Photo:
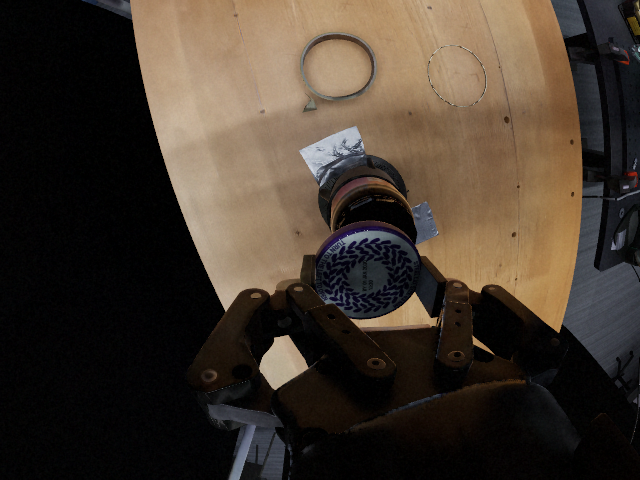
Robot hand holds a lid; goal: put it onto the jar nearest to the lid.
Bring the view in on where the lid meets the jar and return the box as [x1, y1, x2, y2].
[240, 160, 440, 360]
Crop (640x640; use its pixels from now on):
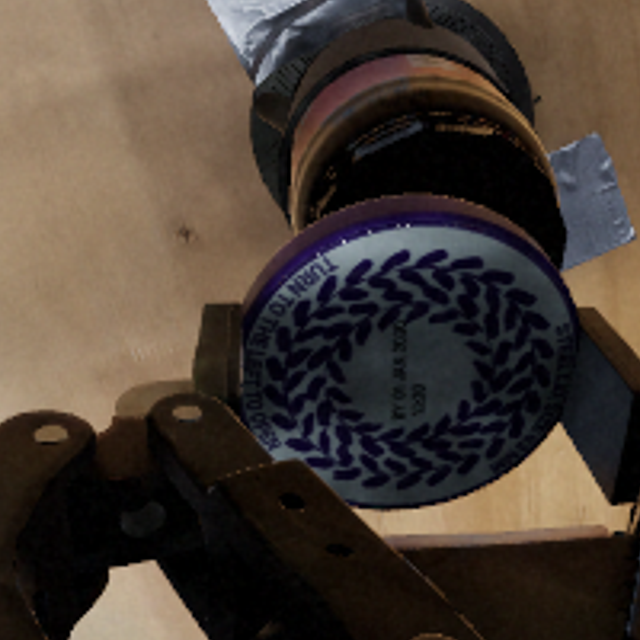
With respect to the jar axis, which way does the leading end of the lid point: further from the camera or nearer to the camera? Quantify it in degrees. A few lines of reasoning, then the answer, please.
If it were straight, the lid would be seen about 28° from end-on
It's seen about 34° from end-on
Its rear end leans 34 - 28 = 6° further from the camera, so its leading end points nearer to the camera
=> Nearer, 6°
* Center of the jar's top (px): [441, 255]
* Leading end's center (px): [403, 351]
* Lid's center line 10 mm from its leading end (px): [411, 380]
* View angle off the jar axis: 23°
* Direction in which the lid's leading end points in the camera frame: [-0.01, -0.45, 0.89]
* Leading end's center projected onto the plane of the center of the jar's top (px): [388, 276]
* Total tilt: 6°
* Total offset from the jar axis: 13.2 mm
